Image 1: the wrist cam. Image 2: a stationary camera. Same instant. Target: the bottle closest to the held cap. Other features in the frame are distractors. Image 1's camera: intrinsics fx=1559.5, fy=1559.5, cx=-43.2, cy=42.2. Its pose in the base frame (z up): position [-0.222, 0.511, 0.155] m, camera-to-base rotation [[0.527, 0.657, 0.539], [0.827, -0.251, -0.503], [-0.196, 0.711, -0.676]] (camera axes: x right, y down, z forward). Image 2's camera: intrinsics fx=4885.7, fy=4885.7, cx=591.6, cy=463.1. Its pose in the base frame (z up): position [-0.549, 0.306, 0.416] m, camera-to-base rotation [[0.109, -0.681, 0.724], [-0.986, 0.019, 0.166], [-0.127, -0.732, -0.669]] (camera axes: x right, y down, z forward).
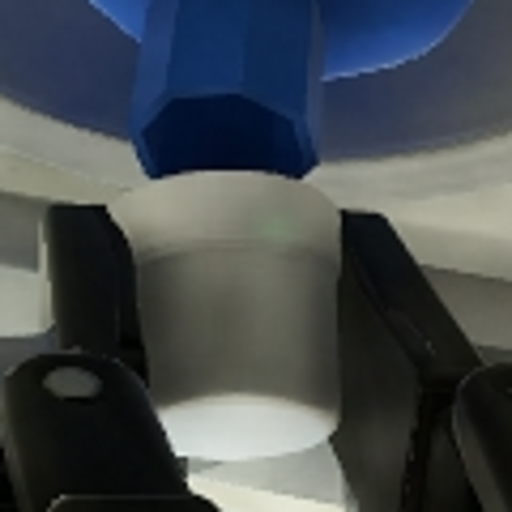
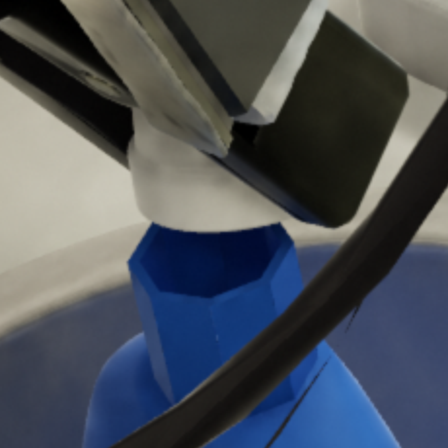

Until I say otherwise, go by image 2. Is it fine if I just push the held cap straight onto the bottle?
Not yet. Swing the held cap's back end 4° left and 15° closer to the camera, pivoting on its leading end. Shift the held cap 5.2 mm left and 5.5 mm closer to the camera. Then push it straight on.
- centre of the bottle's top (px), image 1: (221, 147)
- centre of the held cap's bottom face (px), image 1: (218, 221)
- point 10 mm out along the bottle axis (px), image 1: (213, 222)
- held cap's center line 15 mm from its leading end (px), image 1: (226, 355)
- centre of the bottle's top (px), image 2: (210, 251)
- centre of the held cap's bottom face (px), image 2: (240, 189)
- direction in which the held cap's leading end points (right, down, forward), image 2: [0.11, 0.89, 0.44]
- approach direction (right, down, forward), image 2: [0.13, 0.73, 0.67]
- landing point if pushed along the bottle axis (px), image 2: (246, 214)
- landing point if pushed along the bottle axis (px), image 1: (221, 192)
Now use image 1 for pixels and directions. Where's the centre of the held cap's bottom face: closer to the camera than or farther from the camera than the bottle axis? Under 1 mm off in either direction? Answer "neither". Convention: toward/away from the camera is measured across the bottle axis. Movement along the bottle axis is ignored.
farther
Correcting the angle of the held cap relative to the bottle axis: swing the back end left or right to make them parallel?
left
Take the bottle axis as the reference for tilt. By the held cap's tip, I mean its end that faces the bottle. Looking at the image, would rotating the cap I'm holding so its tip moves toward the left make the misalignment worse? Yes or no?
Yes
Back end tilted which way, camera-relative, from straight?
Away from the camera.
